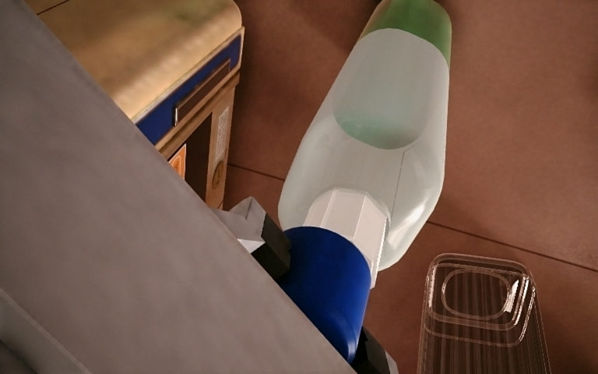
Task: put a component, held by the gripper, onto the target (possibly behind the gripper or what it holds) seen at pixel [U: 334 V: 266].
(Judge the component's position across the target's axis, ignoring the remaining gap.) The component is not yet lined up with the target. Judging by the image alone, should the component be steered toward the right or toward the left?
Toward the right

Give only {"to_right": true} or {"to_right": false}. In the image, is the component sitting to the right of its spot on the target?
{"to_right": false}

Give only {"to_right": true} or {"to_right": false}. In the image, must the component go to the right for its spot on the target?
{"to_right": true}

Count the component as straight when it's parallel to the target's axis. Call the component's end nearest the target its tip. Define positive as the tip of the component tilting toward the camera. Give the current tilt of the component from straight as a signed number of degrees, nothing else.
-2

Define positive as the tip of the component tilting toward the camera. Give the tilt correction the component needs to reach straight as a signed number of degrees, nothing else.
2
